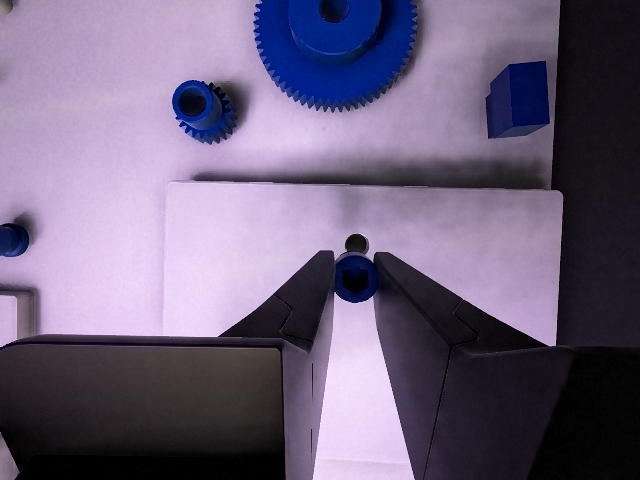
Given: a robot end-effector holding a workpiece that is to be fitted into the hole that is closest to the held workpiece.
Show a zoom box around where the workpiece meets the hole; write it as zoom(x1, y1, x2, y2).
zoom(310, 220, 410, 320)
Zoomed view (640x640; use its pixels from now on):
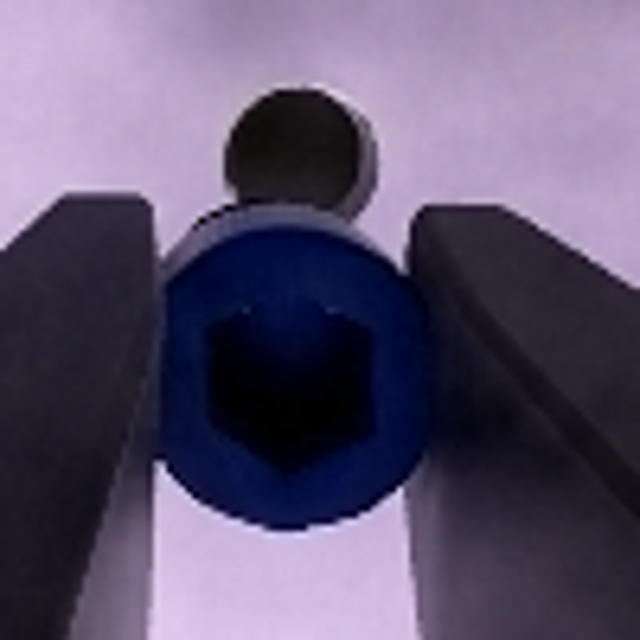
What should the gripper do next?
Swing the workpiece's back end 3 degrees toward the top of the picture, pivoting on its leading end. Shift the workpiece 3.4 mm right and 5.4 mm toward the top of the picture. Then guide it straight in.
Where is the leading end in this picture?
(249,278)
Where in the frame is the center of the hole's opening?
(301,162)
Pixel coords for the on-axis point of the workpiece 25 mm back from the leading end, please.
(281,365)
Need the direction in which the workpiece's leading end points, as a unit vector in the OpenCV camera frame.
[0.02, -0.09, 1.00]
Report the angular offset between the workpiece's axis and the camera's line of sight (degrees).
9 degrees
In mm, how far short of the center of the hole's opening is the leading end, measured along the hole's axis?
Hard to tell from nearly end-on: about 6 to 22 mm. A look from the side would help.
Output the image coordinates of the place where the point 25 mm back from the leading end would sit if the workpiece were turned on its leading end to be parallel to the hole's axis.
(262,331)
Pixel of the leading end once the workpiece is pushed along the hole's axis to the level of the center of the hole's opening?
(243,252)
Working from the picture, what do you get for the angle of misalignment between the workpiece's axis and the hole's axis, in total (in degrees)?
4 degrees
